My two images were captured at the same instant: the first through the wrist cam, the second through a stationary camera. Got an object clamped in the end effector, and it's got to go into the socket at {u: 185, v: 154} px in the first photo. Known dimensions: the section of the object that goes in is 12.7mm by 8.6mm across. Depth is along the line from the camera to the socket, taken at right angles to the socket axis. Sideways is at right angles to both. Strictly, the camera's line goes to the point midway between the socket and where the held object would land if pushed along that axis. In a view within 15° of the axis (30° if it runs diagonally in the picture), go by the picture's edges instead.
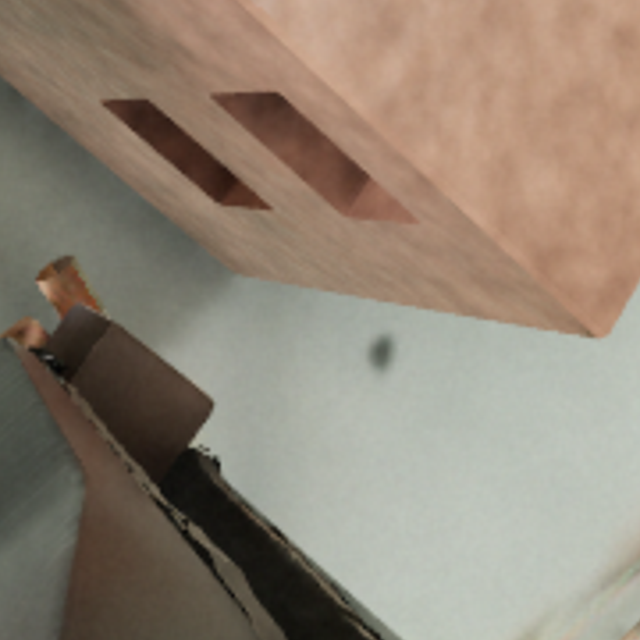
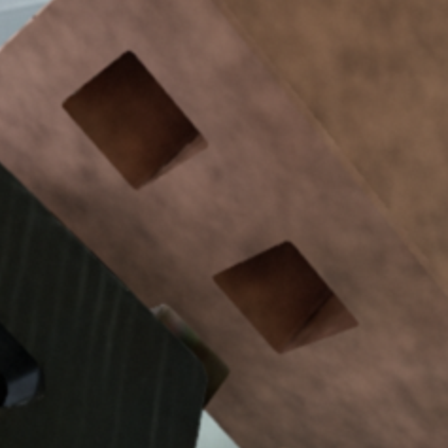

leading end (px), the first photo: (147, 350)
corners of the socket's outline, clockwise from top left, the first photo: (97, 100), (146, 97), (276, 210), (219, 205)
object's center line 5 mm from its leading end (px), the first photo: (111, 399)
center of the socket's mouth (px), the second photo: (283, 300)
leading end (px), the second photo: (167, 346)
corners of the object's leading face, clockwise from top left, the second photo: (101, 325), (169, 300), (236, 368), (165, 388)
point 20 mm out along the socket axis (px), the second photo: (163, 433)
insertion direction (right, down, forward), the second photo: [0.47, -0.66, 0.58]
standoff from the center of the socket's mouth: 16.3 mm
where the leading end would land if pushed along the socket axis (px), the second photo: (268, 239)
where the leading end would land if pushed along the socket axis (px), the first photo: (259, 192)

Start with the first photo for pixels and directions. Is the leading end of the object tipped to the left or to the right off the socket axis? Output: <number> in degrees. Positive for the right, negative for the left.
2

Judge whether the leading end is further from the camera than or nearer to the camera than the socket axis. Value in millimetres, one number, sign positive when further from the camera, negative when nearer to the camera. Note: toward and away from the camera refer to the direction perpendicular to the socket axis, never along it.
-4.2

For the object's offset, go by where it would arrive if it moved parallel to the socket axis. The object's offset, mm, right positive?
7.0 mm

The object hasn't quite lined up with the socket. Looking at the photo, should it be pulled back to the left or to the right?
It should be pulled back to the left.

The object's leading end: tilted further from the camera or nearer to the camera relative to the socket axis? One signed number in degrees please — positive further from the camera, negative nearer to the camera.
-4

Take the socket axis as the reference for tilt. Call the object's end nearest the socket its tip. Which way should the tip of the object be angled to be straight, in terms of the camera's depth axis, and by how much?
Away from the camera, 4°

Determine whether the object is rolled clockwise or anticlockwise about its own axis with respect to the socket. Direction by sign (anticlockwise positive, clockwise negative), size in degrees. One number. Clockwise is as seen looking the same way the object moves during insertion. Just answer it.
-3

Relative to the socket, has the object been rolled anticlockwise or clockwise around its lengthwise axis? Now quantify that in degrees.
clockwise, 3°

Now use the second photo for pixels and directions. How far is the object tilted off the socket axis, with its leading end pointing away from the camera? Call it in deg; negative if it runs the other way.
-1
